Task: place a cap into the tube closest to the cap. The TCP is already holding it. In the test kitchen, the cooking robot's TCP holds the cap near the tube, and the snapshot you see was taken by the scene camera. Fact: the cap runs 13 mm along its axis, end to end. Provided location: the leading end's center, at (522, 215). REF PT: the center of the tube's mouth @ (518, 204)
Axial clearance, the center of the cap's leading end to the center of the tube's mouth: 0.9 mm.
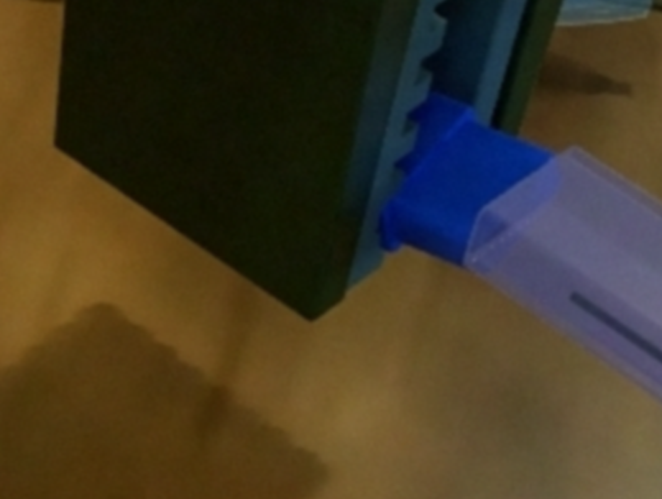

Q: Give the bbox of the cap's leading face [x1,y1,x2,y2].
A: [477, 149, 565, 282]
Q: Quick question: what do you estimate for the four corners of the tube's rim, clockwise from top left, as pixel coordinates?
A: (481, 213), (569, 150), (554, 195), (467, 258)
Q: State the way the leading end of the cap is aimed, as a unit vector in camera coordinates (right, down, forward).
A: [0.75, 0.43, -0.51]
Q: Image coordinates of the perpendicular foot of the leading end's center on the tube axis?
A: (508, 197)
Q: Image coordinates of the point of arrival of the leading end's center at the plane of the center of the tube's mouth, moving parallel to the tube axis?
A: (532, 222)
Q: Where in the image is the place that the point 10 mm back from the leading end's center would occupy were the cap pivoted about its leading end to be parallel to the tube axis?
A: (406, 137)
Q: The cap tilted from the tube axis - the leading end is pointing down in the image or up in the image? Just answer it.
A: up
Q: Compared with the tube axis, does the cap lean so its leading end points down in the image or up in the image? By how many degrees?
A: up, 11 degrees
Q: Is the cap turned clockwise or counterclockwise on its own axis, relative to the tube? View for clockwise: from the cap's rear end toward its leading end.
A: clockwise
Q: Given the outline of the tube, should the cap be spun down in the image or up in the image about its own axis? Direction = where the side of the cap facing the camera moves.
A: up
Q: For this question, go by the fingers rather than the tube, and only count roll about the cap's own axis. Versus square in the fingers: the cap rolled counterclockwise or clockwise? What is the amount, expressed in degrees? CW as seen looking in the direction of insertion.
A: clockwise, 18 degrees
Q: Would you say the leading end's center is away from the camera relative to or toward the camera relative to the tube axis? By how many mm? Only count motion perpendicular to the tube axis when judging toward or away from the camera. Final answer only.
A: away, 4.2 mm
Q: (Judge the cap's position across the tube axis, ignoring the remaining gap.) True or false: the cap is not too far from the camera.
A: False
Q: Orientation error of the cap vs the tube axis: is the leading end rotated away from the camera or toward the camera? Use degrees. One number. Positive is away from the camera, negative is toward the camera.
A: -8
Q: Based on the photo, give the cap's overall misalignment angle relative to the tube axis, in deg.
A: 14 degrees
